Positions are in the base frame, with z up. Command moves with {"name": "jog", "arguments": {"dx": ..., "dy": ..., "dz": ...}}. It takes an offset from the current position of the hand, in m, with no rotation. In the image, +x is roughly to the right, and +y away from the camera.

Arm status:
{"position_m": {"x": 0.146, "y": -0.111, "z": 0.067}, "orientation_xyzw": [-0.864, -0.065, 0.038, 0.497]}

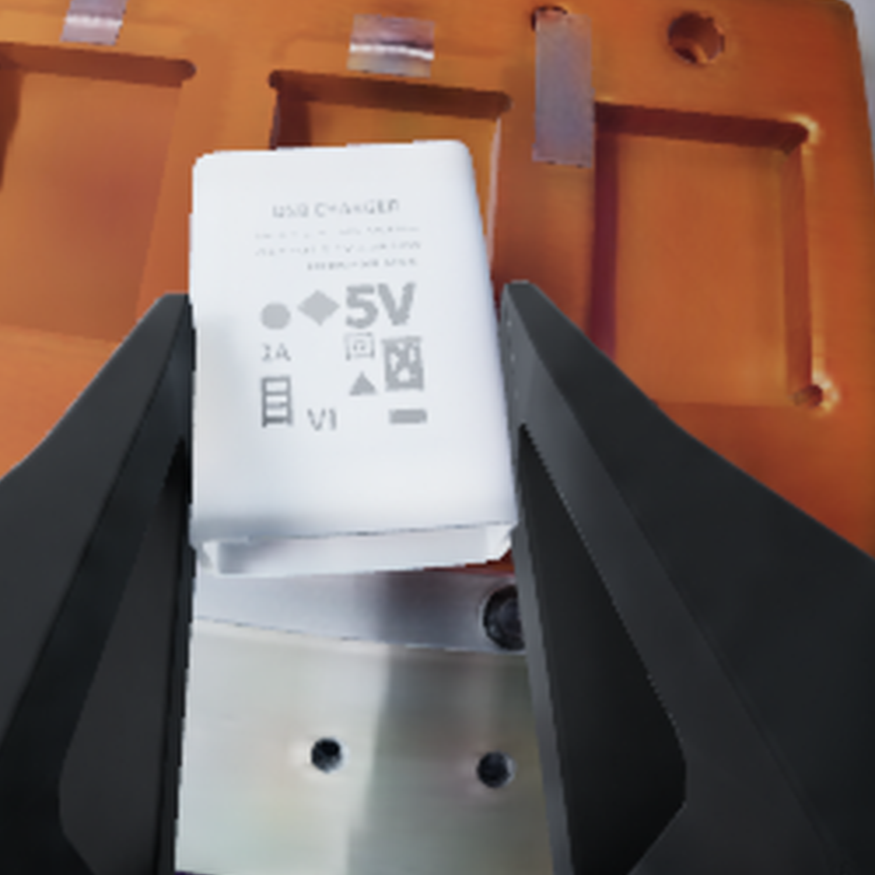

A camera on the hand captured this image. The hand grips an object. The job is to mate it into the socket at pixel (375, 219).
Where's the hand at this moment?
{"x": 0.146, "y": -0.111, "z": 0.067}

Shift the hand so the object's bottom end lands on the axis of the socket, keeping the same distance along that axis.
{"name": "jog", "arguments": {"dx": 0.001, "dy": 0.029, "dz": 0.000}}
